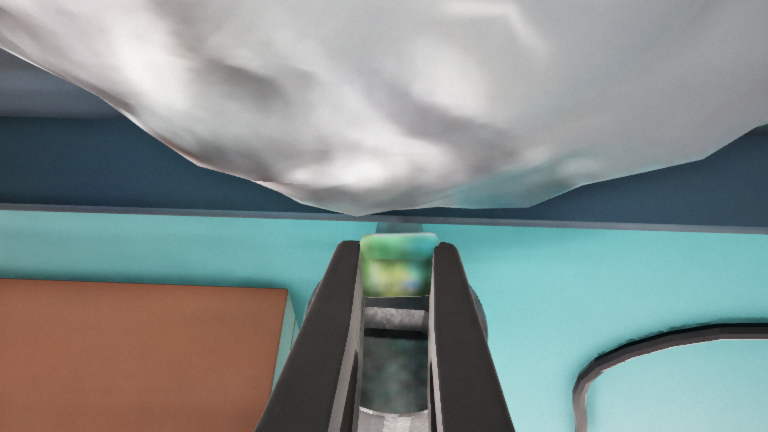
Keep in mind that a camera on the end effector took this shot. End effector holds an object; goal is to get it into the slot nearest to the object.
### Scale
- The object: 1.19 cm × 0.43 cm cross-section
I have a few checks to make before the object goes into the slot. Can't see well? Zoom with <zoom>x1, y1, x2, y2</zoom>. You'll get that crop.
<zoom>300, 230, 460, 390</zoom>
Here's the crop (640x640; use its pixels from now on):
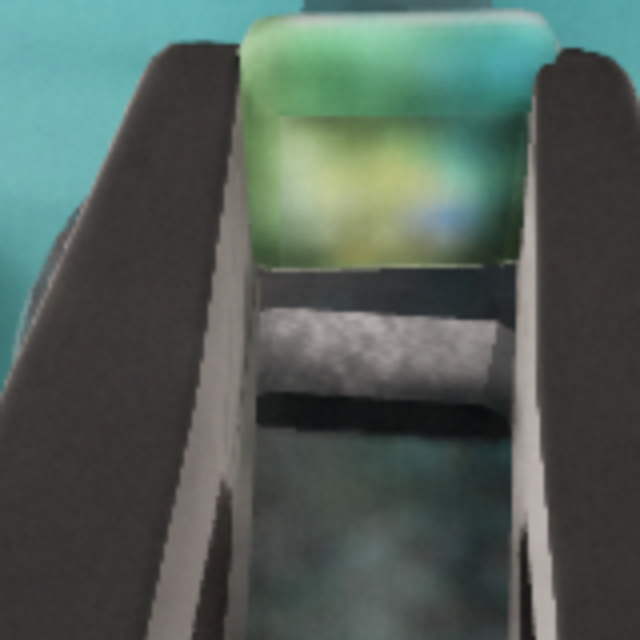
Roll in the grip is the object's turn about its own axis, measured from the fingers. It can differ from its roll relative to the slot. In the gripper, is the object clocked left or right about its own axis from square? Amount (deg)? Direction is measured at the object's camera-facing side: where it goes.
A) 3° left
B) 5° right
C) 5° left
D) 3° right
B
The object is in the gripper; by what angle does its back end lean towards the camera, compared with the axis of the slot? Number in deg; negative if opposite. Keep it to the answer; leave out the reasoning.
0
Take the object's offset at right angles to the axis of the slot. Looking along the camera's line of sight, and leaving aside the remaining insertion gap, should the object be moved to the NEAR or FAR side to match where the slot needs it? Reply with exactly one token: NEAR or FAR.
FAR
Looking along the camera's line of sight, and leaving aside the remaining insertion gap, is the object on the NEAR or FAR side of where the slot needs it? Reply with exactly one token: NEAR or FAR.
NEAR
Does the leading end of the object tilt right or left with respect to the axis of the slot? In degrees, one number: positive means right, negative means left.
1
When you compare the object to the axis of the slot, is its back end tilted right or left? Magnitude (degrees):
1° left
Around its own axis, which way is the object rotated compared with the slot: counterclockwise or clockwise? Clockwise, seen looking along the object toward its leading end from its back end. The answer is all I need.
Counterclockwise
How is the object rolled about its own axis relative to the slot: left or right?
Right
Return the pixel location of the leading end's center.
(388, 237)
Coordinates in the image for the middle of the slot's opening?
(383, 374)
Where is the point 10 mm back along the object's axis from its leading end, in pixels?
(397, 100)
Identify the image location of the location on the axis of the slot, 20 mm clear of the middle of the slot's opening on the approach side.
(413, 130)
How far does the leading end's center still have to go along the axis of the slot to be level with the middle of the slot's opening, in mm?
13.4 mm
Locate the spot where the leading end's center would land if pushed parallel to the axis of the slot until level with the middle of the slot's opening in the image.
(370, 390)
